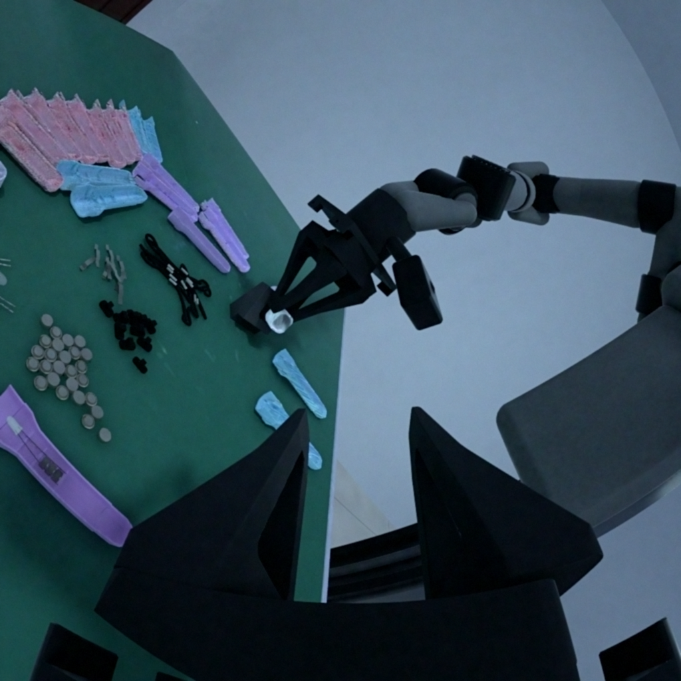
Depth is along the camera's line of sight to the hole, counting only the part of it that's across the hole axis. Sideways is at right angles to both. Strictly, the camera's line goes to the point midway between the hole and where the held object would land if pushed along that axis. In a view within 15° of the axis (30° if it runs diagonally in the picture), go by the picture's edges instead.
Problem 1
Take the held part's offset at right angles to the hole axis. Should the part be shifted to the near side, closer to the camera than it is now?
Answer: No
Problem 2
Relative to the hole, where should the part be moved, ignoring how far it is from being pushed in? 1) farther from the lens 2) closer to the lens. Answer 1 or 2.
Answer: 1
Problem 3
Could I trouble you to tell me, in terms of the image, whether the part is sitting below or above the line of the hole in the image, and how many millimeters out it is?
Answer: Above, 2.7 mm
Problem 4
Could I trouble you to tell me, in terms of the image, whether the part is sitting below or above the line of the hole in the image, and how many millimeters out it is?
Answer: Above, 2.7 mm
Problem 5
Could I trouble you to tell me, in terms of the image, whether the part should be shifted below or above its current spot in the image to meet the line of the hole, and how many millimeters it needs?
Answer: Below, 2.7 mm
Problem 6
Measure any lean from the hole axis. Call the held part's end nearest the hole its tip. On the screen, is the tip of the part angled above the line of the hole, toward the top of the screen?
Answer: Yes
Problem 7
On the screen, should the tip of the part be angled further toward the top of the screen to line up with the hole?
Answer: No
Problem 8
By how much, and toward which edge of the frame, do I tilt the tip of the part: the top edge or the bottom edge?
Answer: 10° toward the bottom edge
